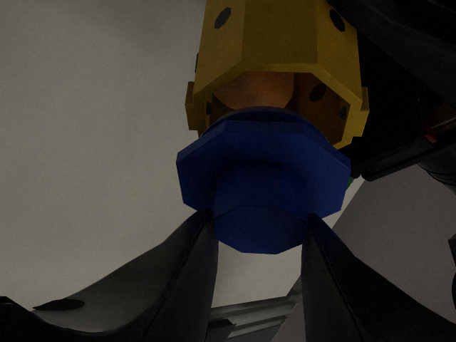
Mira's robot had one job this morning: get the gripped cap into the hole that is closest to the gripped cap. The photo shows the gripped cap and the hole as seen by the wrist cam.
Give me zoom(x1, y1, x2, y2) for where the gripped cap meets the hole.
zoom(130, 20, 410, 300)
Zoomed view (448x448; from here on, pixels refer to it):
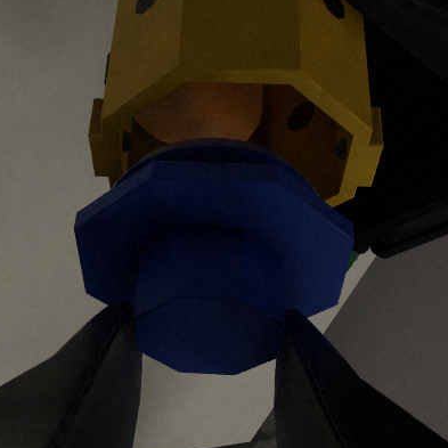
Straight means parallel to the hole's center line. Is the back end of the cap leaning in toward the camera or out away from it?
toward
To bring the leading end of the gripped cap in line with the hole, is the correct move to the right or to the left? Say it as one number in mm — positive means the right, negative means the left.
2.9
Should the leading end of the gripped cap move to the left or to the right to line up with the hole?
right
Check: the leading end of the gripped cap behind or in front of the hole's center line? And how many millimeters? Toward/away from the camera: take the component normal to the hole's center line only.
7.5 mm behind
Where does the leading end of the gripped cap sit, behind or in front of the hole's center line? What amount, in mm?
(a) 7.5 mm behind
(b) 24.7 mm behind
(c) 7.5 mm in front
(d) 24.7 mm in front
a
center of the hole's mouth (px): (232, 161)
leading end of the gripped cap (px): (214, 203)
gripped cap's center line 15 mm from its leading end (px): (211, 269)
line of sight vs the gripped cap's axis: 50°
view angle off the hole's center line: 51°
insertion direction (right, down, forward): [0.08, -0.84, 0.54]
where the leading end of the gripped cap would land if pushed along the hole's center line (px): (215, 186)
